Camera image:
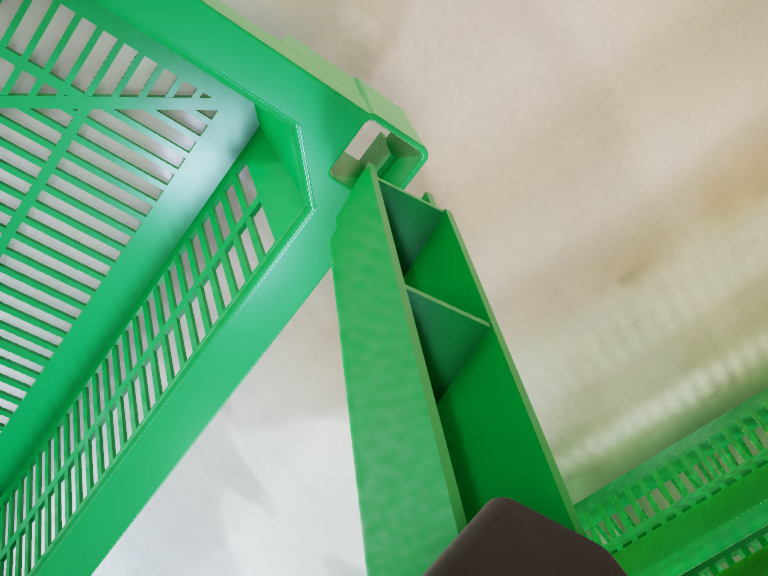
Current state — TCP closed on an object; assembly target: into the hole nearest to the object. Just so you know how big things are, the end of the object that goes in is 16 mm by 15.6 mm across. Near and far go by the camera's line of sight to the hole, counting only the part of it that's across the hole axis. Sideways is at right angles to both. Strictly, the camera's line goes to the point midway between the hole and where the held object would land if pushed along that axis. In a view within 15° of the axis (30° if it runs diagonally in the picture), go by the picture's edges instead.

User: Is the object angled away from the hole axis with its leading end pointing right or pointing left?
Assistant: right

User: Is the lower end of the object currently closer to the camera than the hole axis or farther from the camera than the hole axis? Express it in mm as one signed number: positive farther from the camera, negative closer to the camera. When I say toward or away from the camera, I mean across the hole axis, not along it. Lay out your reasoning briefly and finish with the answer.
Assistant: Leading end at [382, 208], hole at [376, 164]
Gap along the axis ≈ 16.8 mm
Pushed straight in, it lands at [369, 176]
Its miss has a component of 8.5 px farther from the camera
Scale that way ≈ 3.98 px/mm
Offset = 8.5 / 3.98 = 2.1 mm
Answer: 2.1

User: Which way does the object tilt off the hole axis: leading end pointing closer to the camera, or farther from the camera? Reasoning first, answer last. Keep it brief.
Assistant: Leading end at [382, 208]
50 mm back along its center line: [412, 327]
If it were straight, that would be at [433, 337]
The difference has a component of 16.3 px closer to the camera
At about 4.87 px/mm, that's 16.3 / 4.87 = 3.3 mm
Its tail end leans asin(3.3 / 50) = 4° that way, so its leading end points farther from the camera
Answer: farther

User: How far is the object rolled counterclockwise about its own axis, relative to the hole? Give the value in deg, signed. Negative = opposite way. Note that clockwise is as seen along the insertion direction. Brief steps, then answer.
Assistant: Across its leading end, its midline runs from [350, 192] to [413, 223]
Matched to the hole, that would run from [352, 188] to [410, 226]
So it's rolled about 7° counterclockwise
Answer: 7

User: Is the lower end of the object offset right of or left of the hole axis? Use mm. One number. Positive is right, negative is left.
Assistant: -2.4
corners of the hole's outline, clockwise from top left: [369, 117], [424, 154], [382, 208], [327, 174]
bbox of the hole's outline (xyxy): [327, 117, 424, 208]
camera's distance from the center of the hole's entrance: 20.9 cm
